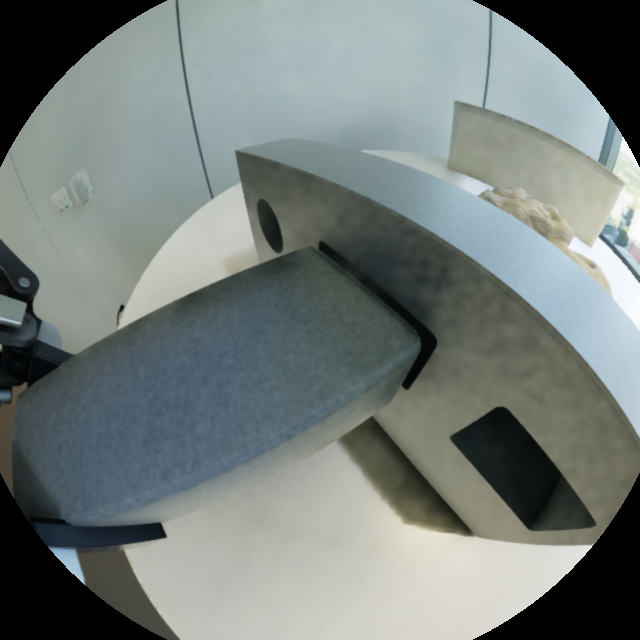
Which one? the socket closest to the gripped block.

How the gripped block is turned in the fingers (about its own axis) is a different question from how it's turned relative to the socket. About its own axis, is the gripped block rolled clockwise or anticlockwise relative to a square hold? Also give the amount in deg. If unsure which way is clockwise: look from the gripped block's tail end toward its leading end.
2 degrees anticlockwise
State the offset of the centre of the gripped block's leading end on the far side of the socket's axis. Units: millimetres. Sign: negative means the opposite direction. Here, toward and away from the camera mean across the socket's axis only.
-0.1
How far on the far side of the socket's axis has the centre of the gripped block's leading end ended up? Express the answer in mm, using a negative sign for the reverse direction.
-0.1
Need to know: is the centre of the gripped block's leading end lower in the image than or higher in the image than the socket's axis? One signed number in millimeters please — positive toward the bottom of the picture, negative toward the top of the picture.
0.0
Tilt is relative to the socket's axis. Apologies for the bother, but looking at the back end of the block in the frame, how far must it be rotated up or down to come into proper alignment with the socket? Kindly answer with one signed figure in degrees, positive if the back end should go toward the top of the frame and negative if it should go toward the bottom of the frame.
-2°
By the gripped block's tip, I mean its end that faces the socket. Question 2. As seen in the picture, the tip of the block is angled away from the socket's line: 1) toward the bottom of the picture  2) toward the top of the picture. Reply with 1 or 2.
1
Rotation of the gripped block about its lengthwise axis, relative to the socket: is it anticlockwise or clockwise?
Anticlockwise
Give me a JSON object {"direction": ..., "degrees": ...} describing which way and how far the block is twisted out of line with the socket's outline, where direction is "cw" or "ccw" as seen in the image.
{"direction": "ccw", "degrees": 2}
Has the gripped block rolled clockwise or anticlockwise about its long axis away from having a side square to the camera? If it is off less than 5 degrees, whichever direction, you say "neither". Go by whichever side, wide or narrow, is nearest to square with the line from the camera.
Anticlockwise
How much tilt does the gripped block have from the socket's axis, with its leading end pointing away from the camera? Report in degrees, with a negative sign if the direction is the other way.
2
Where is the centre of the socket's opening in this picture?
(364, 314)
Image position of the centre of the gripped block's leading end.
(358, 317)
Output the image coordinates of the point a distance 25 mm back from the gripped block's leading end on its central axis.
(288, 353)
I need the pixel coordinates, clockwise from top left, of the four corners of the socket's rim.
(318, 238), (440, 340), (406, 391), (321, 299)
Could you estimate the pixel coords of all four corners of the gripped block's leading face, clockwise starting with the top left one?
(318, 244), (427, 336), (397, 391), (319, 306)
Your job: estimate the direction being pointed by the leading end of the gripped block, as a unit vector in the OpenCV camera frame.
[0.84, -0.41, 0.36]
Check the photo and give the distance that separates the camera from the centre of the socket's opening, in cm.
7.8 cm
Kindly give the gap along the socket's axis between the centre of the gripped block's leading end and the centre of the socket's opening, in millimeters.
2.2
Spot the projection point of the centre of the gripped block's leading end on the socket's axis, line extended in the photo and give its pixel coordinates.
(358, 317)
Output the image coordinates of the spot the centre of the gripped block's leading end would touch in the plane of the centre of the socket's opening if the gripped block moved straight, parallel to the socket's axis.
(364, 313)
